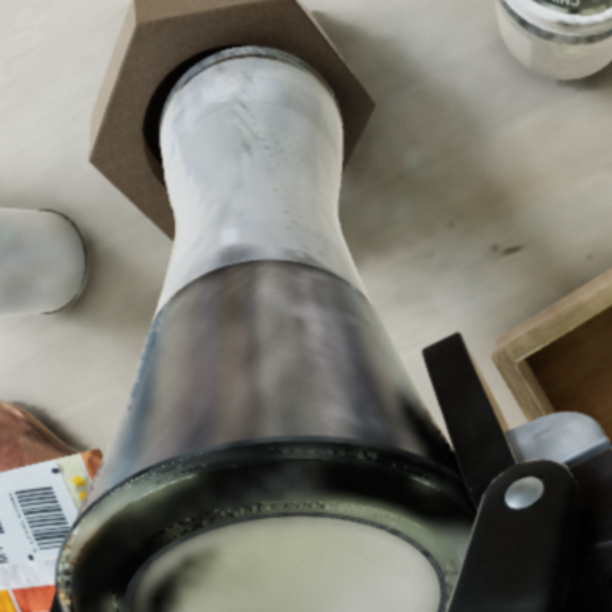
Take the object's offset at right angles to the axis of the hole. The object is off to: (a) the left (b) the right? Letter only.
b
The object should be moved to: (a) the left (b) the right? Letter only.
a
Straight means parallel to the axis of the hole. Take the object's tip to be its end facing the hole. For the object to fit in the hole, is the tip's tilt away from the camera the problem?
Yes
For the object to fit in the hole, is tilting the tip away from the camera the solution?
No
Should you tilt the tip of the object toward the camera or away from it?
toward
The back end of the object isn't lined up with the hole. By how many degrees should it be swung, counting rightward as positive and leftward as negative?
+6°
